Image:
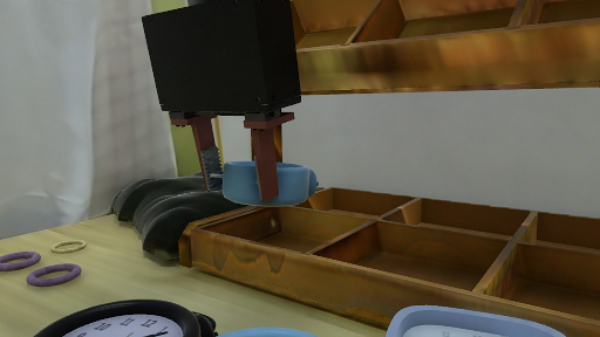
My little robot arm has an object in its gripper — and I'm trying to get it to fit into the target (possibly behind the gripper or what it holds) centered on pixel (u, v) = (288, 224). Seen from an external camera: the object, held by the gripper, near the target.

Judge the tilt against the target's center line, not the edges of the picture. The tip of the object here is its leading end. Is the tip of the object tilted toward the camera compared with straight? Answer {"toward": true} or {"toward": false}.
{"toward": true}

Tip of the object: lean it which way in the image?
Right

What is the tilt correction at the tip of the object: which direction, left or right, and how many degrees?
Right, 4°

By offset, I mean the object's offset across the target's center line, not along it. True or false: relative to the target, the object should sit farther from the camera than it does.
False
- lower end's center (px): (265, 200)
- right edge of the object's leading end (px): (302, 202)
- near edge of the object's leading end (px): (264, 206)
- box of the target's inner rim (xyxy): [199, 204, 372, 253]
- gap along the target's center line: 1.98 cm
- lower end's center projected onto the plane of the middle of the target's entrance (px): (265, 219)
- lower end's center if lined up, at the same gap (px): (288, 204)
